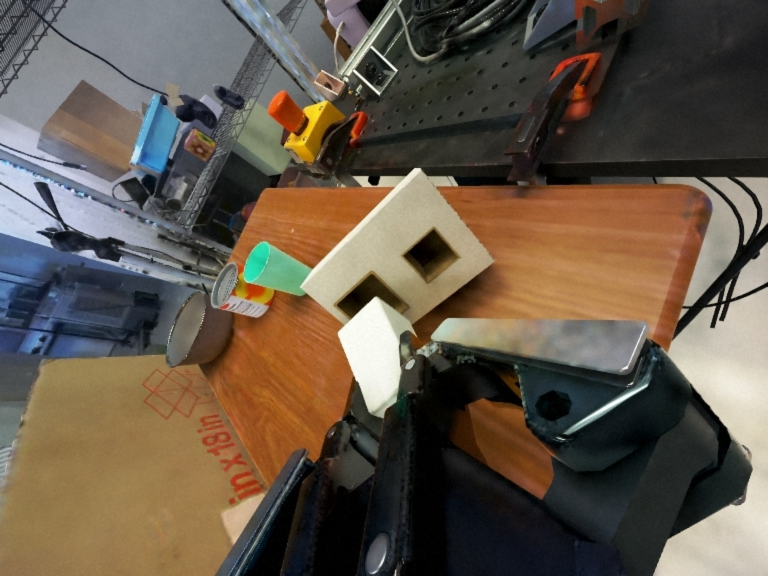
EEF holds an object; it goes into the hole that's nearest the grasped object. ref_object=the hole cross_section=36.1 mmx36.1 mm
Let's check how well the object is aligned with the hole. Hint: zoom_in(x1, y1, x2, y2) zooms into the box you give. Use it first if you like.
zoom_in(310, 230, 460, 380)
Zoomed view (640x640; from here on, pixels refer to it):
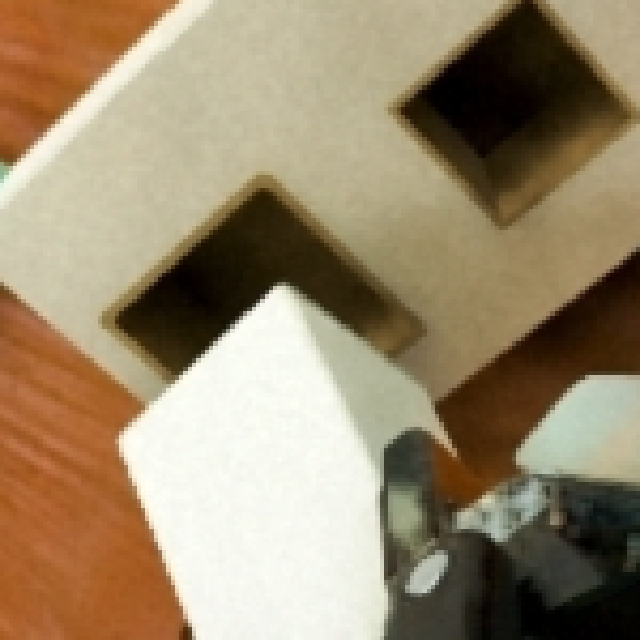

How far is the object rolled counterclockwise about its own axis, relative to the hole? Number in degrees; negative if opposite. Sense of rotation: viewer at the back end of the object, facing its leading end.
-1

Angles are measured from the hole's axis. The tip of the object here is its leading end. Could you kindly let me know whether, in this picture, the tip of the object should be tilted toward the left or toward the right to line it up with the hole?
The tip should be tilted toward the right.

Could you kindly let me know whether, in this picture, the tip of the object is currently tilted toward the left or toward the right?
The tip is tilted toward the left.

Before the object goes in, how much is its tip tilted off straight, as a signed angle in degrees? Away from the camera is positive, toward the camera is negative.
-8°

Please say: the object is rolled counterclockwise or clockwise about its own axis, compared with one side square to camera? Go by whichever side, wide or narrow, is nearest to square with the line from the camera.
Counterclockwise

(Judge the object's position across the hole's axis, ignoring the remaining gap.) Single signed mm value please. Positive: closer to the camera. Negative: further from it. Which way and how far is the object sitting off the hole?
-3.2

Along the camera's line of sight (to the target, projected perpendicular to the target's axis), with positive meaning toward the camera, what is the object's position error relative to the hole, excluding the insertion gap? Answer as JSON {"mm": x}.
{"mm": -3.2}

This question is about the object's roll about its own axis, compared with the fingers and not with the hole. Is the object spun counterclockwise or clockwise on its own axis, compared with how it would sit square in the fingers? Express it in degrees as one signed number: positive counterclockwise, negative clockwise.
1

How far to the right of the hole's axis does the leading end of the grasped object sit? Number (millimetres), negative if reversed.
3.1

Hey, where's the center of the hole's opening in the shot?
(263, 325)

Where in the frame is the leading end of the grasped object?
(274, 408)

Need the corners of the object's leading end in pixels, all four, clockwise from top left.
(112, 437), (281, 275), (423, 381), (268, 521)

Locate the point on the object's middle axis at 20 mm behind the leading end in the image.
(316, 502)

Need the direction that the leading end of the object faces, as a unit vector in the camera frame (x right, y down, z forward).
[-0.32, -0.54, 0.78]

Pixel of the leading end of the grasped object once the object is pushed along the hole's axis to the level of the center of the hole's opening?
(279, 343)

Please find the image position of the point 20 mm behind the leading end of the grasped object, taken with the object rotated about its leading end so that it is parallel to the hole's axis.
(267, 489)

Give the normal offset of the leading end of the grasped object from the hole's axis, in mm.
4.5
